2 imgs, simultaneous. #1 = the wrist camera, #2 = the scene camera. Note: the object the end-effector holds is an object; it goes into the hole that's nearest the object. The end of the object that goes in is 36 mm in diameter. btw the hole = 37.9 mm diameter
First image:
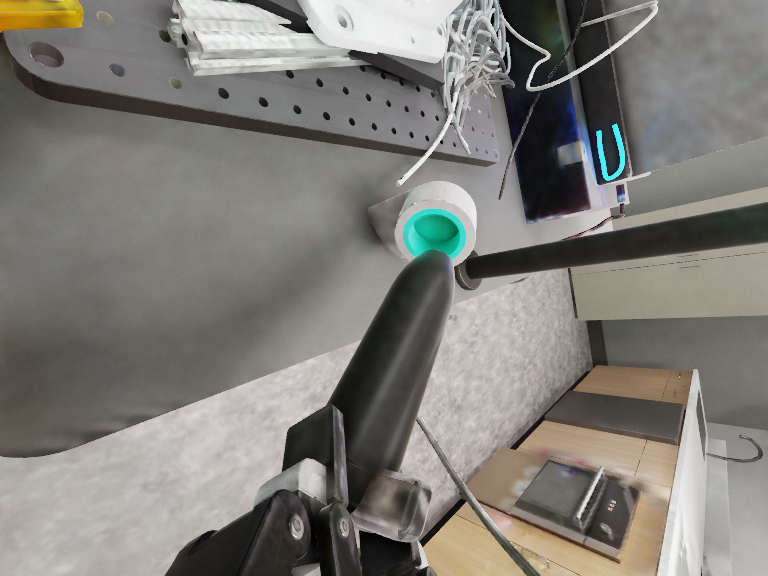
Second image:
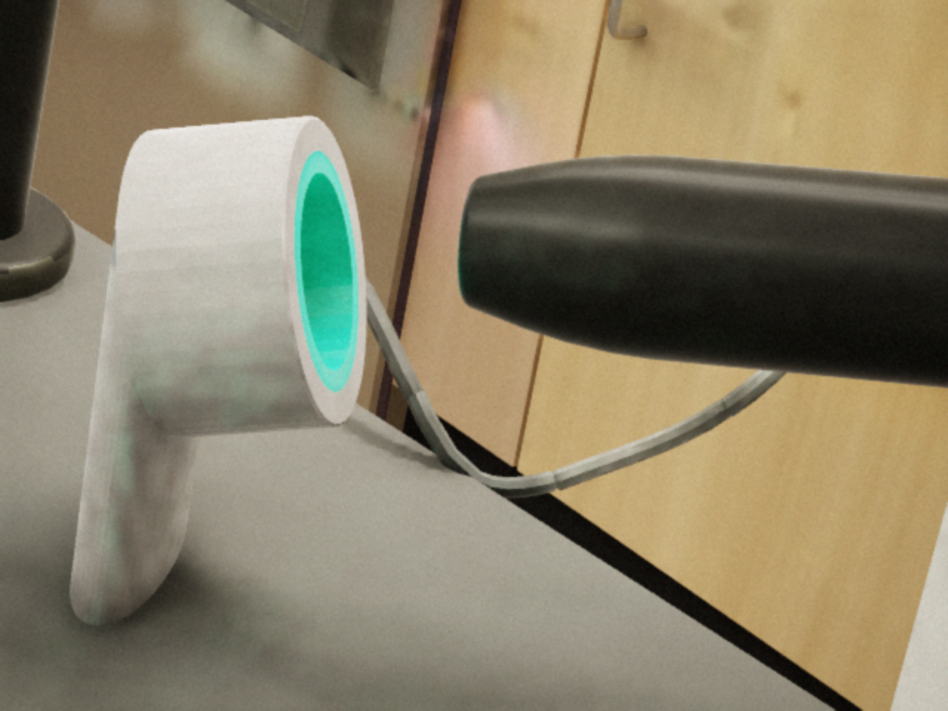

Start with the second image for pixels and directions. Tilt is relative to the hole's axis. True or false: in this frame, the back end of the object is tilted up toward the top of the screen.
False
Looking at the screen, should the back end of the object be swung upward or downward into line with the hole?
upward
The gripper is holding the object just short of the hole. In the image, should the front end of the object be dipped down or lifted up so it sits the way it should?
down
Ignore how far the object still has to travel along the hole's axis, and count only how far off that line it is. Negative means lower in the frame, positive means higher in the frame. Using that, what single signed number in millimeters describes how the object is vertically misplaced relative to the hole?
+3.7 mm
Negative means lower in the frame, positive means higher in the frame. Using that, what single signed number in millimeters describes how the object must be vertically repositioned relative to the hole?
-3.7 mm
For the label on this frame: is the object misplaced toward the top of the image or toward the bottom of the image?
Top
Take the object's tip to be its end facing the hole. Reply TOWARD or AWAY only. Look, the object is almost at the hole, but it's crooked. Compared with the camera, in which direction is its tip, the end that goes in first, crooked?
TOWARD
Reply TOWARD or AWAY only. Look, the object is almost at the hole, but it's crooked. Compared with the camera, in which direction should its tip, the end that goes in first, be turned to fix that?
AWAY
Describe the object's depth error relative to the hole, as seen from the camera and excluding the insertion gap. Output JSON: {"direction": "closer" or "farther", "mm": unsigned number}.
{"direction": "farther", "mm": 4.5}
